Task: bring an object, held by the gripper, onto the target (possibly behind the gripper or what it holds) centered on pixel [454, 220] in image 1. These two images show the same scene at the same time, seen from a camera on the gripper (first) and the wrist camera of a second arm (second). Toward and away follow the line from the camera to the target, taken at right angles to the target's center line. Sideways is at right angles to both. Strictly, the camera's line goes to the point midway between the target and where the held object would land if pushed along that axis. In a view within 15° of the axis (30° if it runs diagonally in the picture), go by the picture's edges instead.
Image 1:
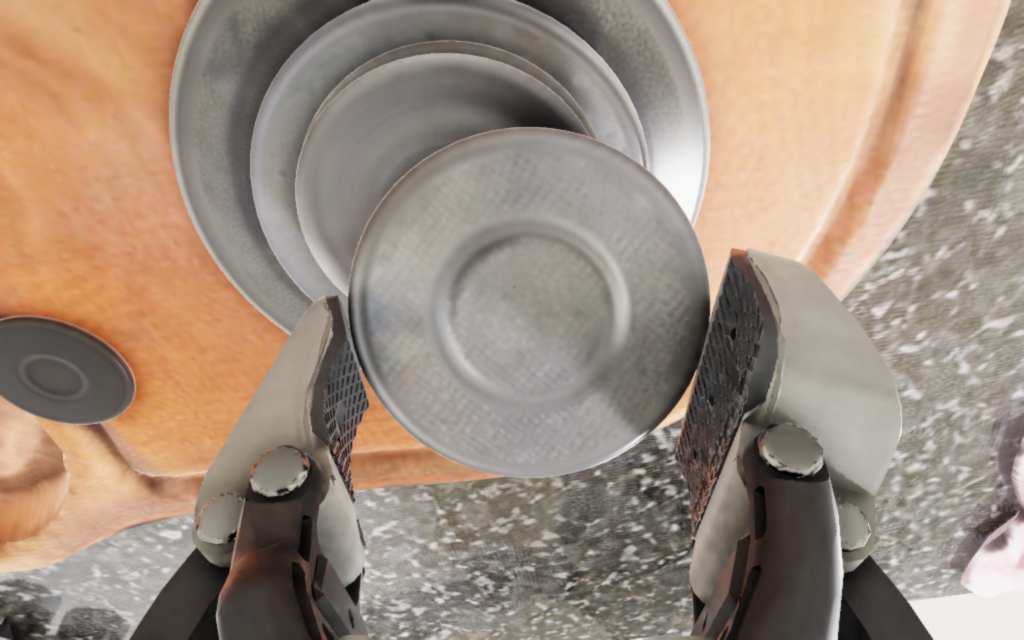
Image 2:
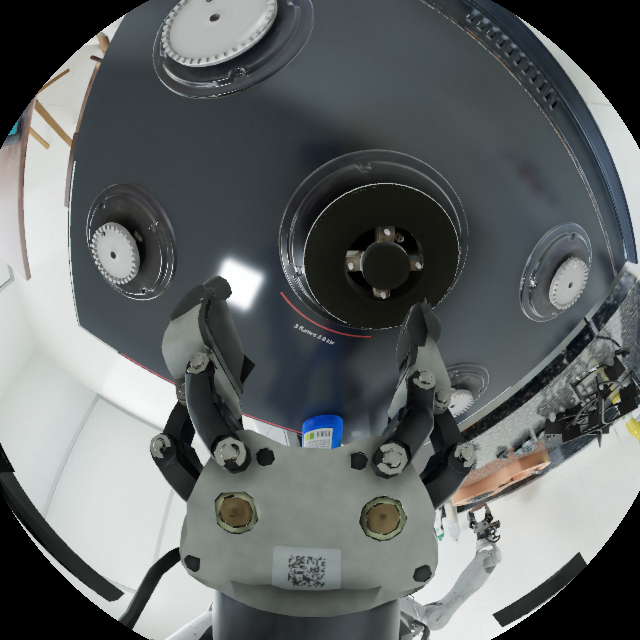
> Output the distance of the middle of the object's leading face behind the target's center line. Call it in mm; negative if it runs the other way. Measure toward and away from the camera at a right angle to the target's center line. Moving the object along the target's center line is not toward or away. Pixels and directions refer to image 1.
5.9
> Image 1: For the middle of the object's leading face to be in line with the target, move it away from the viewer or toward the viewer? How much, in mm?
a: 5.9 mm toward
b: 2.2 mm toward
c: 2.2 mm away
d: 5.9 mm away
a
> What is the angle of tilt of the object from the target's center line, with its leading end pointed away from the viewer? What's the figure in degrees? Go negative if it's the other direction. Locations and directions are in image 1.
22
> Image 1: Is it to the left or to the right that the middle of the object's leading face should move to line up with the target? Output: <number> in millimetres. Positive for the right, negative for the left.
-16.1
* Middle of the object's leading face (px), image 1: (527, 314)
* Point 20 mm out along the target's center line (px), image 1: (451, 264)
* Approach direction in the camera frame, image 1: [-0.04, -0.61, 0.79]
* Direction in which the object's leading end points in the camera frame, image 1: [0.03, -0.28, 0.96]
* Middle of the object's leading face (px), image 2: (477, 507)
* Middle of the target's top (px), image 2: (480, 499)
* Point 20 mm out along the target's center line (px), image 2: (481, 503)
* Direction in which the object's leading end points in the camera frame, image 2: [-0.30, -0.71, 0.64]
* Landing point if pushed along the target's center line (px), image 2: (476, 501)
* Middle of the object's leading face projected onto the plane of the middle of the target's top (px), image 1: (519, 239)
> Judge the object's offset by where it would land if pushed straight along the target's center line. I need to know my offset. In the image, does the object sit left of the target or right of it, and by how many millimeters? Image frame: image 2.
Left of it, 17.1 mm
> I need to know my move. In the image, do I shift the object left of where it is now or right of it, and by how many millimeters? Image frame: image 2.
Right of it, 17.1 mm
